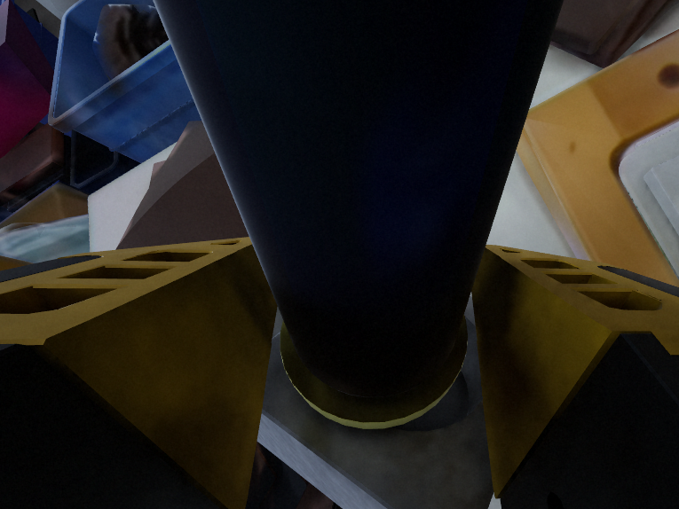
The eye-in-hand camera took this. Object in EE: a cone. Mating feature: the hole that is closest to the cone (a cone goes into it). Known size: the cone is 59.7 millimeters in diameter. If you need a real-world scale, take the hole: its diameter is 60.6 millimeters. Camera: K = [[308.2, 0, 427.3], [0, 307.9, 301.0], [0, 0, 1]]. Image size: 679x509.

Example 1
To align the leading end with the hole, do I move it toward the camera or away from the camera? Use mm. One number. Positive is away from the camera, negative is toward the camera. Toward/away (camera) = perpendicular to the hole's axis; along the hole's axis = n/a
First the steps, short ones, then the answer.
Leading end at [378, 337], hole at [414, 350]
Gap along the axis ≈ 8.7 mm
Pushed straight in, it lands at [376, 351]
Its miss has a component of 8.2 px toward the camera
Scale that way ≈ 2.23 px/mm
Offset = 8.2 / 2.23 = 3.7 mm
Answer: 3.7

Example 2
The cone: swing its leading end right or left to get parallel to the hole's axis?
Left

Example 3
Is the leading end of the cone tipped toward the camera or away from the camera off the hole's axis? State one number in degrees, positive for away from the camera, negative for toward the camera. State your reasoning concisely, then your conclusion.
Leading end at [378, 337]
50 mm back along its center line: [375, 237]
If it were straight, that would be at [394, 209]
The difference has a component of 26.8 px toward the camera
At about 2.5 px/mm, that's 26.8 / 2.5 = 10.7 mm
Its rear end leans asin(10.7 / 50) = 12° that way, so its leading end points away from the camera
Answer: 12

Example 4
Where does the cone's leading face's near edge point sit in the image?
[357, 428]

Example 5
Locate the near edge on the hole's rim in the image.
[401, 430]

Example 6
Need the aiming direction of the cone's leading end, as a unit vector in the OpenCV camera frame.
[-0.13, 0.52, 0.84]

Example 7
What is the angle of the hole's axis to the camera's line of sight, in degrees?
36°
